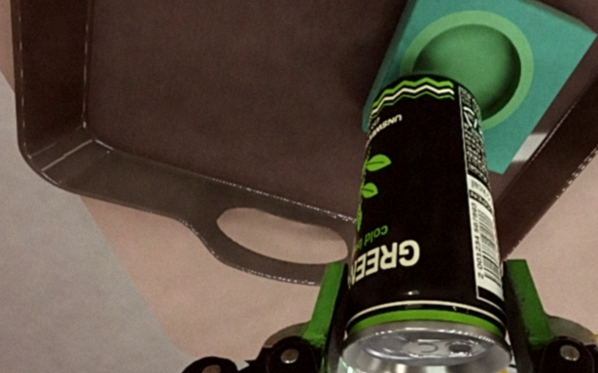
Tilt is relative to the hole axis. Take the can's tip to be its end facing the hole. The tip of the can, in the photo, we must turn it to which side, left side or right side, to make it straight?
left
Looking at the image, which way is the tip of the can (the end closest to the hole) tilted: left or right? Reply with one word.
right
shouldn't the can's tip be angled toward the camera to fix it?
no
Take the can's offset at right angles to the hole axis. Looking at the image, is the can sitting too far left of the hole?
Yes
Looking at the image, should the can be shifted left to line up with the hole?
No
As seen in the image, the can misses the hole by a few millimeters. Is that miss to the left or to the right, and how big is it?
To the left, 23.2 mm
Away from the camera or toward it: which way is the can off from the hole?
away
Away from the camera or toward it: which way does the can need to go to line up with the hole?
toward
